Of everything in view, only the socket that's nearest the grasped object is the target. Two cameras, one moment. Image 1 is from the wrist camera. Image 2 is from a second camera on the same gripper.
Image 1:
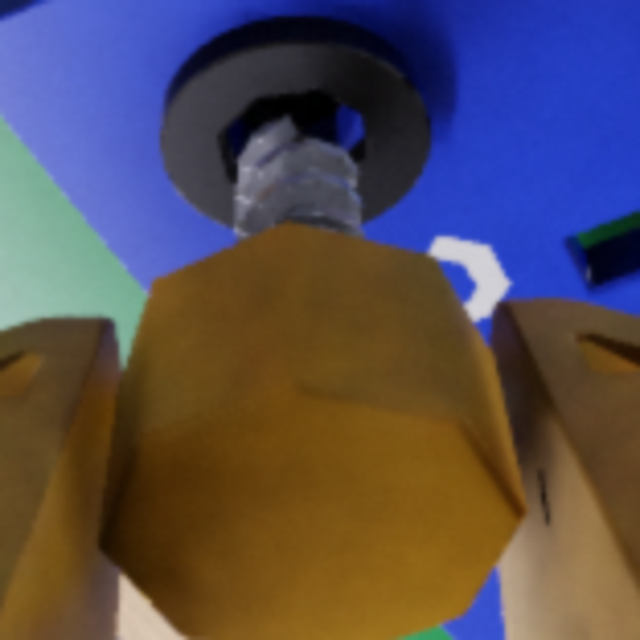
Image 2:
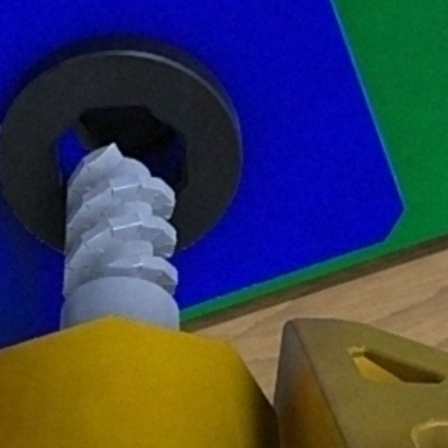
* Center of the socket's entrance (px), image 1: [296, 148]
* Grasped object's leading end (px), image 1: [295, 161]
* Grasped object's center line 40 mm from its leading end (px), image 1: [309, 486]
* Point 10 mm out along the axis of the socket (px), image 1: [300, 229]
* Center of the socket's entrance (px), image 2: [119, 165]
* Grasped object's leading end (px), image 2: [120, 178]
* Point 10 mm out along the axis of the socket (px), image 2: [118, 222]
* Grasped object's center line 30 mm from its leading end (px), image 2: [119, 430]
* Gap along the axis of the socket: 2.0 mm
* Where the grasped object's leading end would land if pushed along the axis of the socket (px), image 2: [120, 167]
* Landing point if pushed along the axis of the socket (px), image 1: [295, 146]
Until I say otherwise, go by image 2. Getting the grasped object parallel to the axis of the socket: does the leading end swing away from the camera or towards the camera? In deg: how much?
Away, 12 degrees
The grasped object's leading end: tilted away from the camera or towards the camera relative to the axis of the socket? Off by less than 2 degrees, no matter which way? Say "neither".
Towards
